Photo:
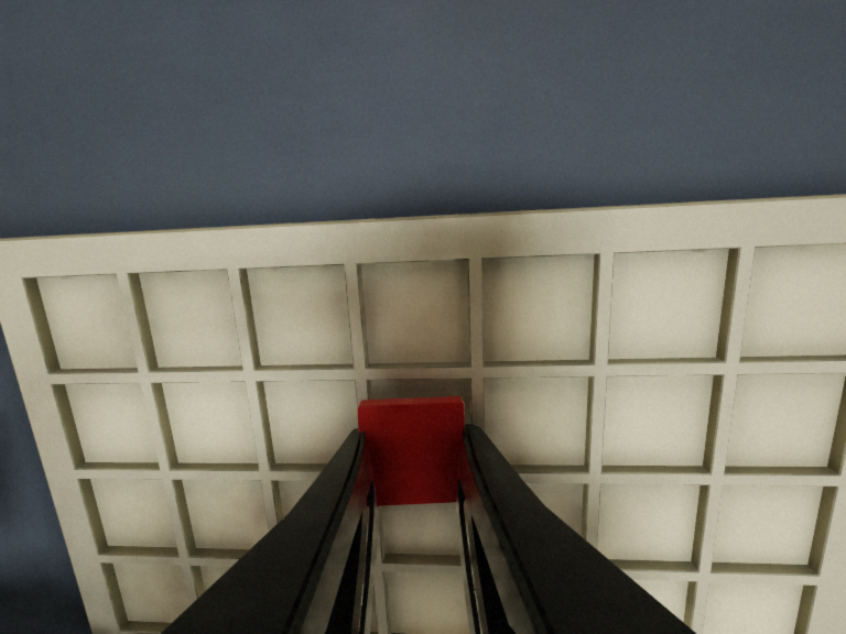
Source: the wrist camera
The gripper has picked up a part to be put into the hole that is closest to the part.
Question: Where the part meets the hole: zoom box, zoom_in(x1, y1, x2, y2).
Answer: zoom_in(290, 280, 490, 480)
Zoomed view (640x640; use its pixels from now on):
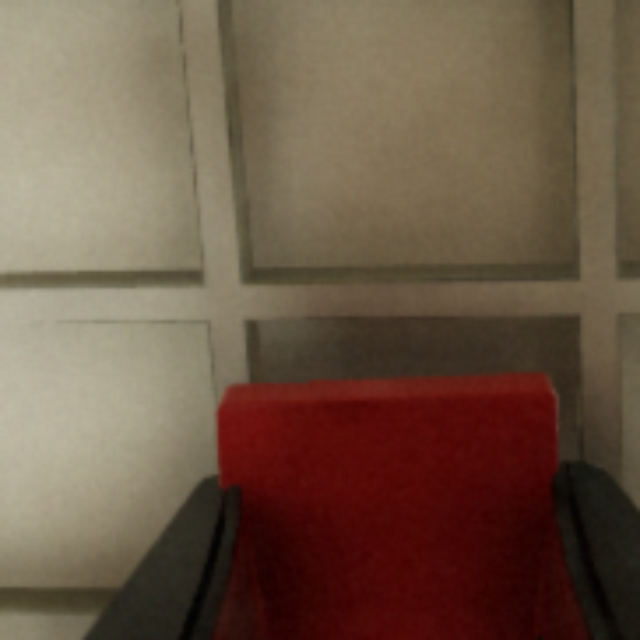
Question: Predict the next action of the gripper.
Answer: Swing the part's rear end 6° left and 7° away from the camera, pivoting on its leading end. Move the part 1.1 mm right and 2.8 mm towards the camera. Then push it straight in.
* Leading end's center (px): (392, 532)
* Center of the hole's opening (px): (418, 471)
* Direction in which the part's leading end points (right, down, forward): [-0.03, -0.12, 0.99]
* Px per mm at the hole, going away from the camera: 11.1
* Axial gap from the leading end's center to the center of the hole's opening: 5.2 mm
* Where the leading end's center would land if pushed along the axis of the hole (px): (399, 498)
